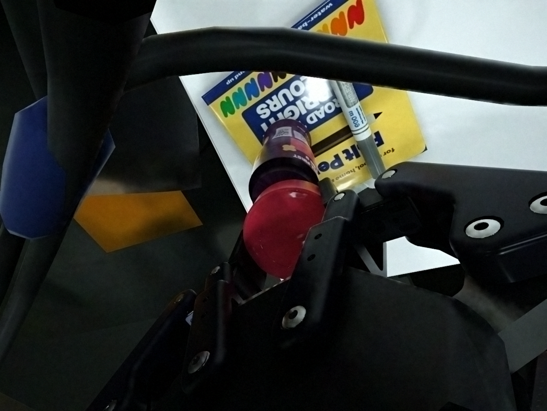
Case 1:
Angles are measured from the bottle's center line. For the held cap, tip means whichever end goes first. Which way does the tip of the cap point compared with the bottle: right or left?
Right
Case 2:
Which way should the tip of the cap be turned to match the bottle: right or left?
Left
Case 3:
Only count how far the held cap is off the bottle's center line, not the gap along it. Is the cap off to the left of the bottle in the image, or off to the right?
It's off to the right.
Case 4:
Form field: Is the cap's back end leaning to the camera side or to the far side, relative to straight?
The back end leans 17° to the camera side.
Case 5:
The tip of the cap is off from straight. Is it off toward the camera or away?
away
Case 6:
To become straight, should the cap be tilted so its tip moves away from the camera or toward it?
It should be tilted so its tip moves toward the camera.
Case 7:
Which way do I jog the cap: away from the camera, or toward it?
away
